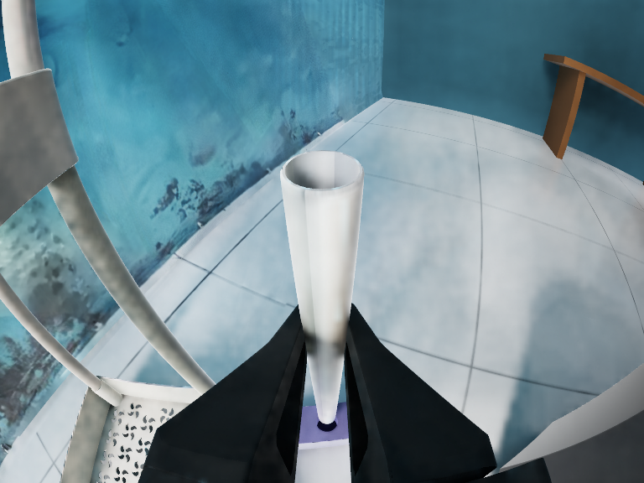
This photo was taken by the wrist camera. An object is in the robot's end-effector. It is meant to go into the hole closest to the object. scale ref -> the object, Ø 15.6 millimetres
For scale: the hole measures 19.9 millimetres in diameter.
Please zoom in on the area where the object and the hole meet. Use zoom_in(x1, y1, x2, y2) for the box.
zoom_in(280, 380, 380, 480)
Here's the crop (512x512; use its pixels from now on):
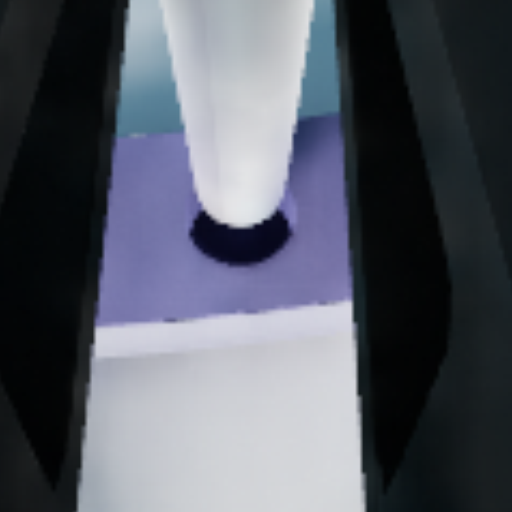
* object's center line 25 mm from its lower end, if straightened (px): (239, 152)
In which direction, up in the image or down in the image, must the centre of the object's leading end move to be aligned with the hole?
down
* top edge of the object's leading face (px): (240, 145)
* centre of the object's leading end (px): (240, 185)
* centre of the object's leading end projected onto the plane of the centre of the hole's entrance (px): (240, 186)
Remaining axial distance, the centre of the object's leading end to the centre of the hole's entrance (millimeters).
Can't tell exactly from nearly end-on: roughly 0 to 10 mm. A look from the side would help.
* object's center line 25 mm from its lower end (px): (240, 161)
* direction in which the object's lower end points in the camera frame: [0.02, 0.70, 0.71]
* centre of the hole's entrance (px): (239, 214)
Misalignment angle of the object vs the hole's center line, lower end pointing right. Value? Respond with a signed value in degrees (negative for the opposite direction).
0
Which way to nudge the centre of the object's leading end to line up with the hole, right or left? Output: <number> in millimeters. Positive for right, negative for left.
-0.2
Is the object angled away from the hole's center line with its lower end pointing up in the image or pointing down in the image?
up
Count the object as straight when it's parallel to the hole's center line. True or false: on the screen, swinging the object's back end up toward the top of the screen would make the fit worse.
False
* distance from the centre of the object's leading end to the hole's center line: 5.4 mm
